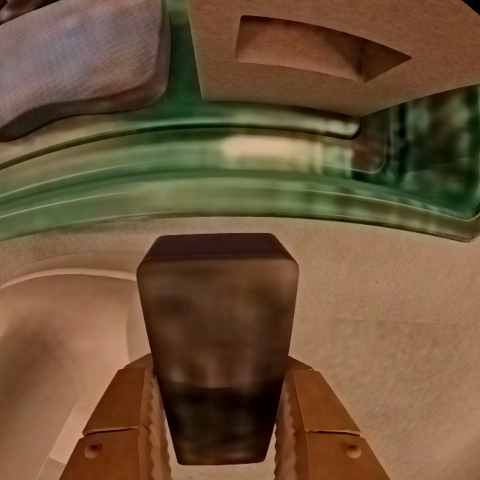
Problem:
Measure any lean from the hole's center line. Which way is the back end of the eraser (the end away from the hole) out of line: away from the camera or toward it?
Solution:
Away from the camera
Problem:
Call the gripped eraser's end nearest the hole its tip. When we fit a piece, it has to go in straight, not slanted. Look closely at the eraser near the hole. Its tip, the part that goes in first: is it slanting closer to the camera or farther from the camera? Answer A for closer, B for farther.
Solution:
A
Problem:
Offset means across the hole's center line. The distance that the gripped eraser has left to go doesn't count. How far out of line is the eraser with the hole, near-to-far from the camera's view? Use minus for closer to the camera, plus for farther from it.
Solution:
+3 mm
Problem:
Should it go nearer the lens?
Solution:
Yes
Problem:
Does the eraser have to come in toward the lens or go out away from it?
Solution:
in
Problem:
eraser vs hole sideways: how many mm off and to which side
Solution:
33 mm, left
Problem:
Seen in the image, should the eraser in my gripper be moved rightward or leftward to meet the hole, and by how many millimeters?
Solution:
Rightward, 33 mm
